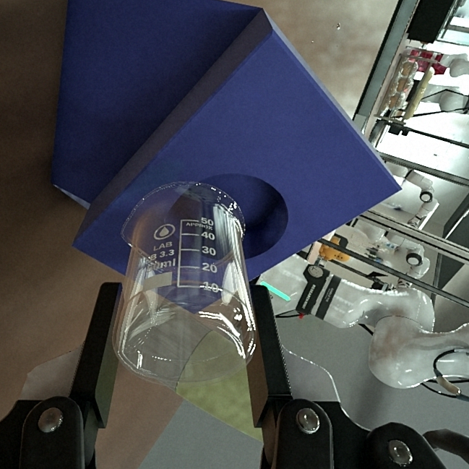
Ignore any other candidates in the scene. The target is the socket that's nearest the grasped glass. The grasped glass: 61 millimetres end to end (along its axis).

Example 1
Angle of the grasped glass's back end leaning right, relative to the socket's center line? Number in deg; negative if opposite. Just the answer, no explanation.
3

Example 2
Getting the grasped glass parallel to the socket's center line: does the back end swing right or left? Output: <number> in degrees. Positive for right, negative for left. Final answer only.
-3

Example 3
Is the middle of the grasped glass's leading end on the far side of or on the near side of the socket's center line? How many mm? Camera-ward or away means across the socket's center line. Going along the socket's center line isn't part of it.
Far side, 2.5 mm

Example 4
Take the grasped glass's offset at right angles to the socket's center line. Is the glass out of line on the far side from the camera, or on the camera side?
On the far side from the camera, 2.5 mm.

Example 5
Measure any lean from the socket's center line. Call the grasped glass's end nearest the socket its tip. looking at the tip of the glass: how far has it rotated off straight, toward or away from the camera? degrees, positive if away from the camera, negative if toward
+4°
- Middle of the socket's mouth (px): (225, 221)
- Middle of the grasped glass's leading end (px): (183, 229)
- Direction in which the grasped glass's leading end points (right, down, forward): [-0.02, -0.63, 0.77]
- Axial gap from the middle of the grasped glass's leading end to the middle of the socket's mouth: 3.9 mm
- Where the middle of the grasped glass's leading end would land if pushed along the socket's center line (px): (184, 223)
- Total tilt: 5°
